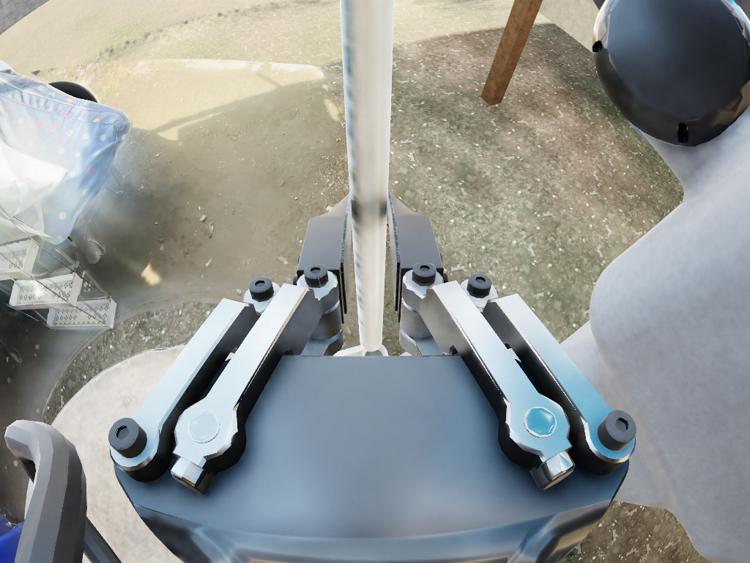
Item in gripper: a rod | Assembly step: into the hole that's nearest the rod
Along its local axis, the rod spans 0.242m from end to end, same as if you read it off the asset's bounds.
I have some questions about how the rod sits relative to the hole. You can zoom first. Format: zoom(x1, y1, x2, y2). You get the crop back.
zoom(320, 290, 420, 390)
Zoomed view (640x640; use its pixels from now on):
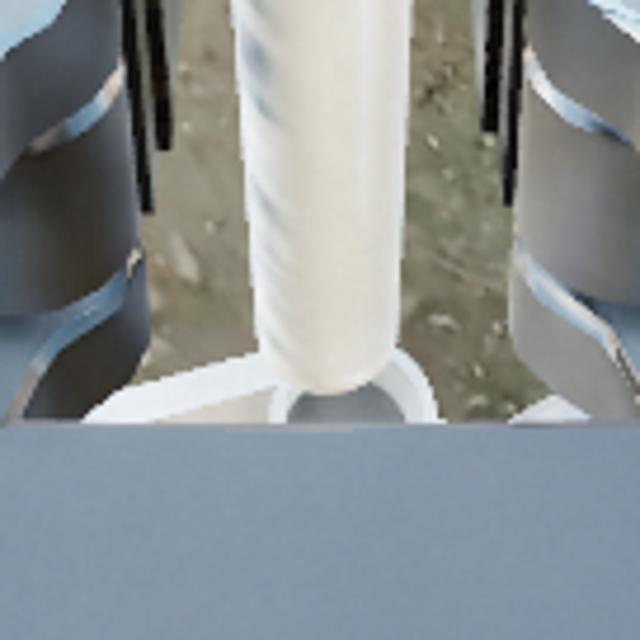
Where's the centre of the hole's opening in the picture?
(353, 416)
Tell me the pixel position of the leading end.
(327, 332)
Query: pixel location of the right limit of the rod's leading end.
(397, 331)
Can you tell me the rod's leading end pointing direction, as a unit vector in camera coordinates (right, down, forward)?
[0.00, 0.57, 0.82]
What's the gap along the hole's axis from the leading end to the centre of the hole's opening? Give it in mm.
Can't tell exactly when looking along the axis: about 0 to 24 mm. A side view would settle it.
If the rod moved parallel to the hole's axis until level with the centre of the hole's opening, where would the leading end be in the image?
(317, 373)
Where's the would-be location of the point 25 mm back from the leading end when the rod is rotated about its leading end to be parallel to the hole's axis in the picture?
(342, 272)
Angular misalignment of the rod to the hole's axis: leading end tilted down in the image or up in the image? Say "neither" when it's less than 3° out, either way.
Down
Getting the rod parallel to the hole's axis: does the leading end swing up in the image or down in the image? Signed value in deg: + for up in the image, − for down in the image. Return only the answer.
13
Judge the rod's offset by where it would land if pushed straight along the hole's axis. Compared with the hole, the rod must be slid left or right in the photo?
Right
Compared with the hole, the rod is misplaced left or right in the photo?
Left
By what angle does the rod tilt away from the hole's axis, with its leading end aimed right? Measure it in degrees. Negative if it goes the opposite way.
3
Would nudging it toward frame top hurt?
Yes
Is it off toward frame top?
Yes
